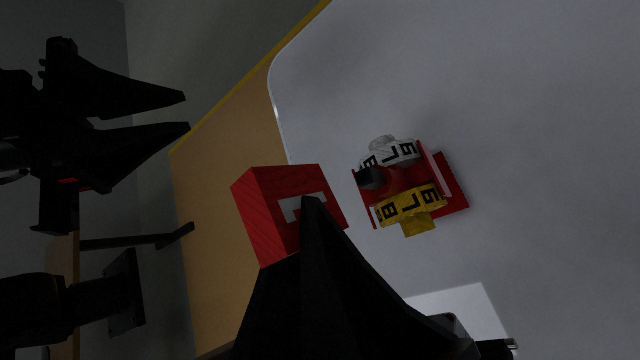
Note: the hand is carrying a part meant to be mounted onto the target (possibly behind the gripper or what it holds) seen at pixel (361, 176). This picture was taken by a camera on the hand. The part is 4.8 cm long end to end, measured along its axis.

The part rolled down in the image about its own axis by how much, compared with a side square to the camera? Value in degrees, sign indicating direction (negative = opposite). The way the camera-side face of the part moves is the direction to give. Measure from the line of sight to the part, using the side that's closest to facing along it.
-14
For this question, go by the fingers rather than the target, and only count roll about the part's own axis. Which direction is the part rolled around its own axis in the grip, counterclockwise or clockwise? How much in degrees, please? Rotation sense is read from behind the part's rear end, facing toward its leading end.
0°
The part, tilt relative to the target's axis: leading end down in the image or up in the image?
up
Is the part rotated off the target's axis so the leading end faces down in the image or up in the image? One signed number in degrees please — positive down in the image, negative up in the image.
-10
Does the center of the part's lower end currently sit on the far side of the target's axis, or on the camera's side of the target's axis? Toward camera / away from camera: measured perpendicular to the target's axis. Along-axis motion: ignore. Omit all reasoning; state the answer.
far side
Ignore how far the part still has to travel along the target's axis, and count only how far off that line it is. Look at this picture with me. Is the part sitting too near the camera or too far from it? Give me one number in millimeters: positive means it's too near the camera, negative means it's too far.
-5 mm
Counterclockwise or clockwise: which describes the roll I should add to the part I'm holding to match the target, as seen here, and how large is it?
Clockwise, 8°.
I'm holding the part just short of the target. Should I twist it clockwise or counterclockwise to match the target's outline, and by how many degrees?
Clockwise, 8 degrees.
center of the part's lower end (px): (322, 201)
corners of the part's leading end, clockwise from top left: (297, 178), (318, 163), (349, 226), (325, 238)
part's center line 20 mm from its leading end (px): (299, 207)
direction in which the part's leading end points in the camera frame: [0.60, -0.08, 0.80]
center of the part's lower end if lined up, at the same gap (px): (333, 170)
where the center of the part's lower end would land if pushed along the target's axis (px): (351, 201)
